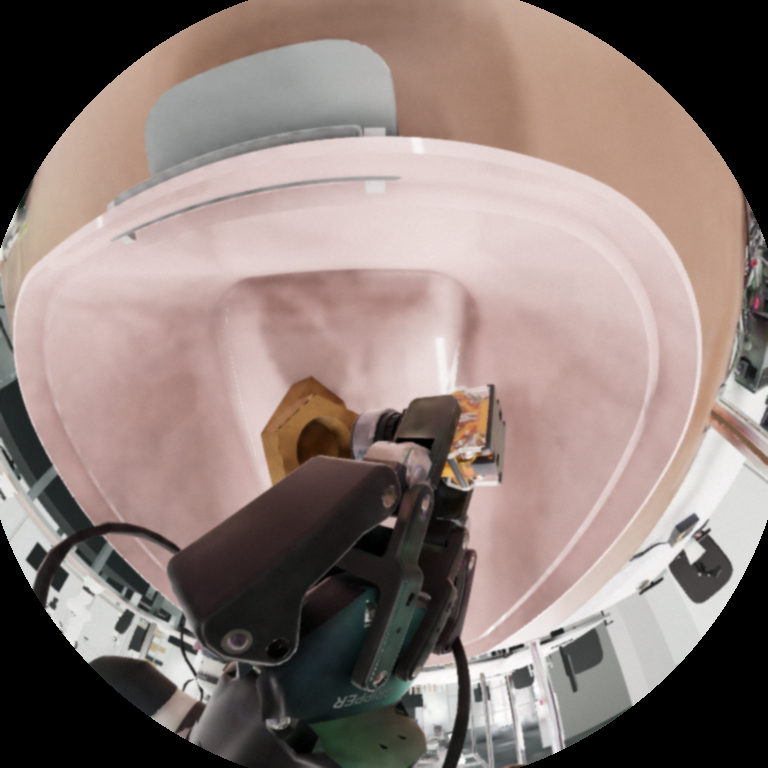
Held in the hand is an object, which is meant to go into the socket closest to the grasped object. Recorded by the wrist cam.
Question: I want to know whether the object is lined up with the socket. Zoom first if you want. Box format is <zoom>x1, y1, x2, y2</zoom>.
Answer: <zoom>260, 240, 580, 560</zoom>
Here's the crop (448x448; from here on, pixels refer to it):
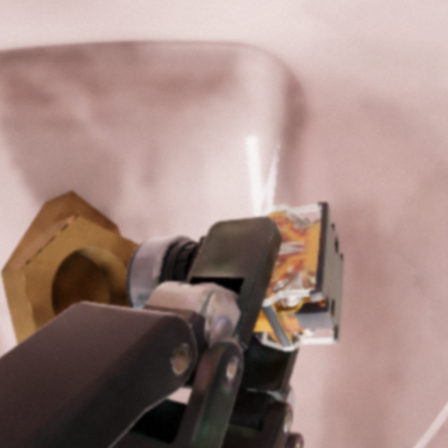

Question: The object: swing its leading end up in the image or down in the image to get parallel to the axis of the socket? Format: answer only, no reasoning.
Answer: down

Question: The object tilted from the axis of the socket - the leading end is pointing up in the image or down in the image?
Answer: up
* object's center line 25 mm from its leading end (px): x=211, y=282
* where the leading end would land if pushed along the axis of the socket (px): x=119, y=287
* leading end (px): x=151, y=284

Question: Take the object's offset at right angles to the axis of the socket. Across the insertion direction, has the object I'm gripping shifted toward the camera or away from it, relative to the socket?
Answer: It has shifted away from the camera.
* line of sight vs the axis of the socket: 34 degrees
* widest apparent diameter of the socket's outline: 99 px
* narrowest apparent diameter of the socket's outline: 83 px

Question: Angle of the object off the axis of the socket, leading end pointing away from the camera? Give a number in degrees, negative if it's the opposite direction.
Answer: -12

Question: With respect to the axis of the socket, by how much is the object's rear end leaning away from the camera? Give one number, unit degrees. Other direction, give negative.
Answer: 12
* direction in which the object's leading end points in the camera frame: [-0.83, 0.15, 0.53]
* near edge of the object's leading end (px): x=122, y=287
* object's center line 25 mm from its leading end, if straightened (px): x=202, y=279
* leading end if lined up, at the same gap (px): x=127, y=294
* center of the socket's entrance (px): x=95, y=296
